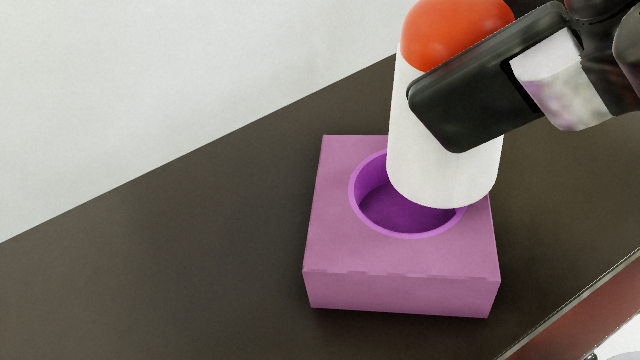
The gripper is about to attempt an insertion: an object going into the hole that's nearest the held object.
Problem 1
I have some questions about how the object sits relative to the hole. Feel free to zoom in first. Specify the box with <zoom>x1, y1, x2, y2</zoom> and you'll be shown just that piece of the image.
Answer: <zoom>310, 0, 640, 330</zoom>
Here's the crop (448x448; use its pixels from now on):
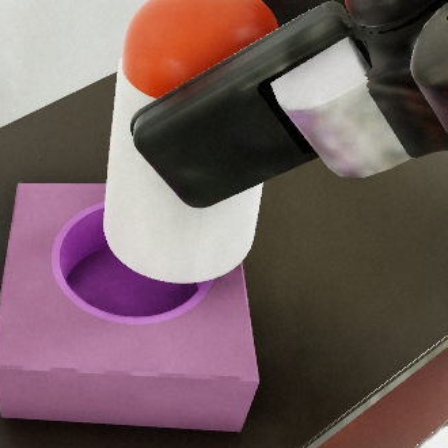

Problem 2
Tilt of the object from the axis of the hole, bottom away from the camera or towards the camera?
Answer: towards

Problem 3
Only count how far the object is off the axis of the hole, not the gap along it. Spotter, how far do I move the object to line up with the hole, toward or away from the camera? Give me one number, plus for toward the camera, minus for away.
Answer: +5.7 mm

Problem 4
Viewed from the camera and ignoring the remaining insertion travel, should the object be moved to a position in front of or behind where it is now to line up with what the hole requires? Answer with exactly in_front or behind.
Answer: in_front
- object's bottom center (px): (176, 232)
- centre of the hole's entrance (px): (132, 256)
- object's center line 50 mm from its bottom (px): (200, 40)
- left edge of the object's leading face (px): (105, 226)
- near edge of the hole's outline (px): (125, 316)
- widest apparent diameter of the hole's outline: 149 px
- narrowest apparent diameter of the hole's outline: 113 px
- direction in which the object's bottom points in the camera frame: [0.09, 0.69, 0.72]
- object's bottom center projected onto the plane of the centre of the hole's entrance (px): (174, 242)
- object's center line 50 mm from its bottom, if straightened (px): (200, 48)
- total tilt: 3 degrees
